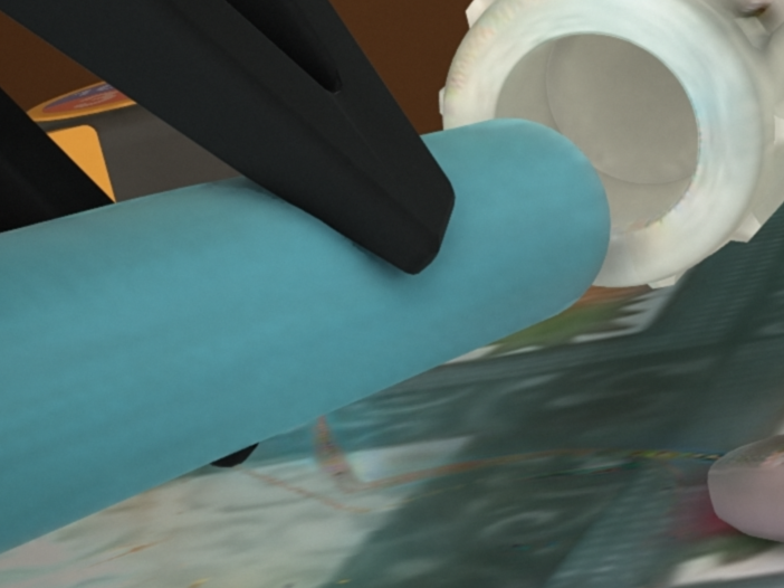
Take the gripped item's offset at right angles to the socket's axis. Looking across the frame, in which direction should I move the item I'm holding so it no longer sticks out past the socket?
To the right.
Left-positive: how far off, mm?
3.2 mm
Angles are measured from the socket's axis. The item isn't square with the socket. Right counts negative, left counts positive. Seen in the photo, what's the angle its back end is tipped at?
2°
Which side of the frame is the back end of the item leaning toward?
Left
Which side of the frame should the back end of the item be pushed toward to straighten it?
Right
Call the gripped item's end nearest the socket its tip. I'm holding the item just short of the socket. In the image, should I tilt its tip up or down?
Up
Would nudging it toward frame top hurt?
No
